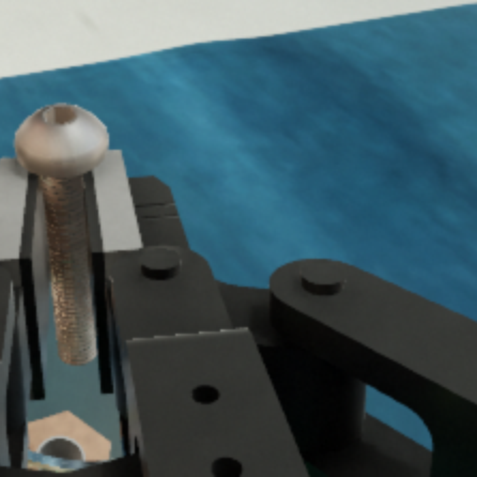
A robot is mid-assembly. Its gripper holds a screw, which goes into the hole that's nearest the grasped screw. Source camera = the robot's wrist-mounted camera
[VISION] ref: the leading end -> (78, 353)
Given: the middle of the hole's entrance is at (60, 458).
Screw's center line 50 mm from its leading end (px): (61, 139)
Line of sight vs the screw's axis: 41°
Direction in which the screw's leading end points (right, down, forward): [0.03, 0.82, 0.58]
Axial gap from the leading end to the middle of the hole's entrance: 29.7 mm
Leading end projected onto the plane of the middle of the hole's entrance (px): (60, 437)
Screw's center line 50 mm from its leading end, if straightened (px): (121, 158)

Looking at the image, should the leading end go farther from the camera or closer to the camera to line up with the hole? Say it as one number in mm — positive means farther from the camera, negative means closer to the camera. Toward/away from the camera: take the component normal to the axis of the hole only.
-4.6

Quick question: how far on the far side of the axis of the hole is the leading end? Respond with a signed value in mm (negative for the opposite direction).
4.6

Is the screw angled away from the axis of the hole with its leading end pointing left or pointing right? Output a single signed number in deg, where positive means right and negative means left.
11
